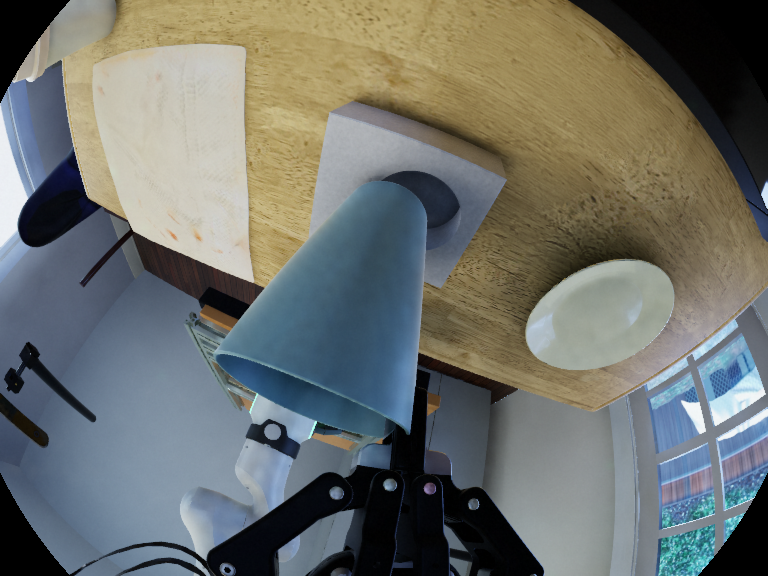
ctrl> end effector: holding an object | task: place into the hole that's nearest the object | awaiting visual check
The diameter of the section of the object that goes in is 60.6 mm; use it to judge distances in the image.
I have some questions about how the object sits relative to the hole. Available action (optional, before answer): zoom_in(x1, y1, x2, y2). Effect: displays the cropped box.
zoom_in(210, 90, 580, 460)
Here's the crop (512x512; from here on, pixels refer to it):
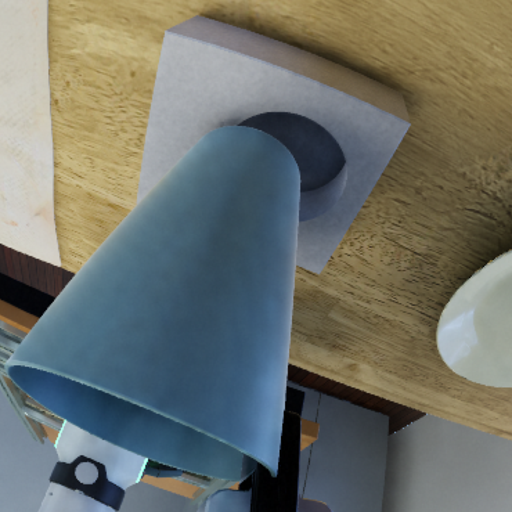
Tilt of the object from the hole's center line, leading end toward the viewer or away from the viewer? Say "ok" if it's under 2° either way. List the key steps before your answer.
If it were straight, the object would be seen about 33° from end-on
It's seen about 41° from end-on
Its tail end leans 41 - 33 = 8° away from the viewer, so its leading end points toward the viewer
Answer: toward
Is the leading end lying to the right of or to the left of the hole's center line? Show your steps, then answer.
Leading end at (245, 171), hole at (282, 171)
Gap along the axis ≈ 4.6 mm
Pushed straight in, it lands at (247, 166)
Its miss has a component of 33.9 px to the left
Scale that way ≈ 2.1 px/mm
Offset = 33.9 / 2.1 = 16.1 mm
Answer: left
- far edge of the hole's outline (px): (262, 217)
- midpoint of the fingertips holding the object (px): (272, 421)
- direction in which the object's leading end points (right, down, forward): [0.27, -0.77, 0.58]
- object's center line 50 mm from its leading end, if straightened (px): (215, 237)
